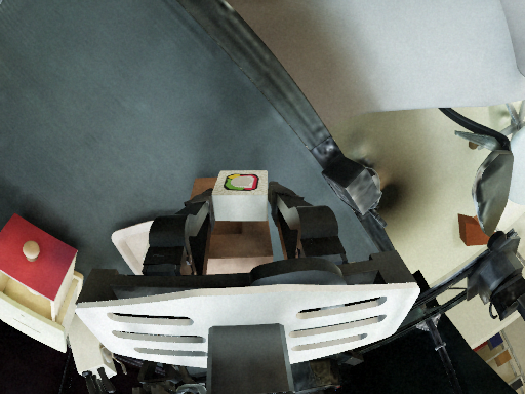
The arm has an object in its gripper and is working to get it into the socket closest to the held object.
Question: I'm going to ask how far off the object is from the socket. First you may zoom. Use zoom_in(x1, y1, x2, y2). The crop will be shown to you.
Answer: zoom_in(150, 70, 360, 280)
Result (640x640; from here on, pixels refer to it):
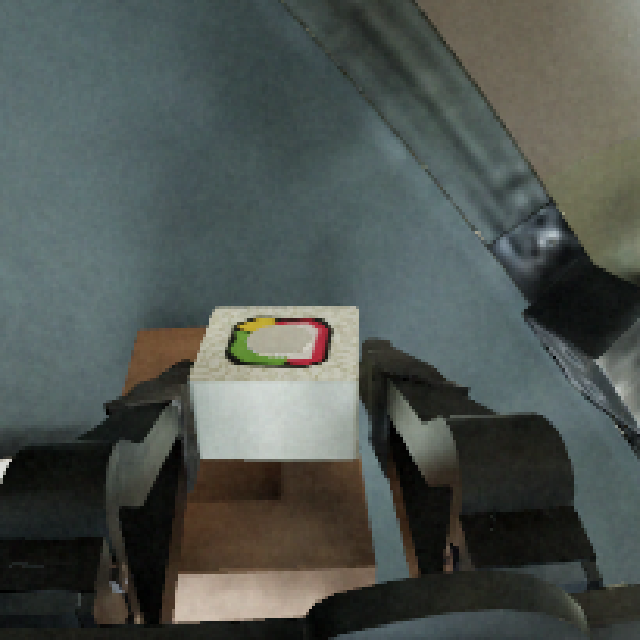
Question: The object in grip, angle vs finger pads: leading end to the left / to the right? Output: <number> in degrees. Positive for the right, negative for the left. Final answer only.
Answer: 0
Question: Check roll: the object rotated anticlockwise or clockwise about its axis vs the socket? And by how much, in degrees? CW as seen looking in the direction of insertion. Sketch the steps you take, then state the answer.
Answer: Across its leading end, its midline runs from (210, 417) to (358, 417)
Matched to the socket, that would run from (210, 420) to (358, 413)
So it's rolled about 5° clockwise
Final answer: 5° clockwise
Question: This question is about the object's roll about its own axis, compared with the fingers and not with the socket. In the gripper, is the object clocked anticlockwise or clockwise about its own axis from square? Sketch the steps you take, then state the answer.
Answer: Across its leading end, its midline runs from (210, 417) to (358, 417)
Square in the fingers, that would run from (210, 421) to (358, 413)
So it's rolled about 6° clockwise
Final answer: clockwise
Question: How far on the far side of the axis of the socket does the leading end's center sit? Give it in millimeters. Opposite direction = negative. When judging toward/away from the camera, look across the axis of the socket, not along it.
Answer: -6.4
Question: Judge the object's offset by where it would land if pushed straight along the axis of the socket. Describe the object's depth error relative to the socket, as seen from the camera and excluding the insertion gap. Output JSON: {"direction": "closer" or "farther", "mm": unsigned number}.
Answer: {"direction": "closer", "mm": 6.4}
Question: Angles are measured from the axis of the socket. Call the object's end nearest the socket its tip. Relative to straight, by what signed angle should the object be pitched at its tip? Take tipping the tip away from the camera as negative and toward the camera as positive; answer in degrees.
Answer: -6°
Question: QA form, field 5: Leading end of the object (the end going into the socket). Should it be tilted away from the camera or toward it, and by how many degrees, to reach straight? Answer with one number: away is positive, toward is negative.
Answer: 6°
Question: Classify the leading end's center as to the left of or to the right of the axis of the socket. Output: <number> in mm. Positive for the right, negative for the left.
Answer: 20.0
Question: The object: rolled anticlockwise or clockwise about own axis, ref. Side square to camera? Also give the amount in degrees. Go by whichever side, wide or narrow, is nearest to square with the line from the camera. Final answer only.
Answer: 6° clockwise
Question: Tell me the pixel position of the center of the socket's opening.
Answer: (209, 450)
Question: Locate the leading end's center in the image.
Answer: (284, 417)
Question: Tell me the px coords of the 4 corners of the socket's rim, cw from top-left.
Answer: (147, 409), (280, 403), (282, 498), (130, 504)
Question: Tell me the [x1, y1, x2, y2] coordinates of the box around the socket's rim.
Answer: [130, 403, 282, 504]
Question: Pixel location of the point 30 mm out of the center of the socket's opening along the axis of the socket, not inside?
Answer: (196, 357)
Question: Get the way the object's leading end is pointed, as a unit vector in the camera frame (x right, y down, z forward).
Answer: [0.01, 0.86, 0.51]
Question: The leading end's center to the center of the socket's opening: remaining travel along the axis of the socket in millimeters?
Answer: 13.9 mm
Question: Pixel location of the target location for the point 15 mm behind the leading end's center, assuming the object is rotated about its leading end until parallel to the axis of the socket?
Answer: (281, 368)
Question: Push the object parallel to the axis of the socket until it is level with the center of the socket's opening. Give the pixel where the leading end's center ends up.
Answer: (286, 459)
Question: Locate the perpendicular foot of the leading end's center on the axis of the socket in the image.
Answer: (203, 409)
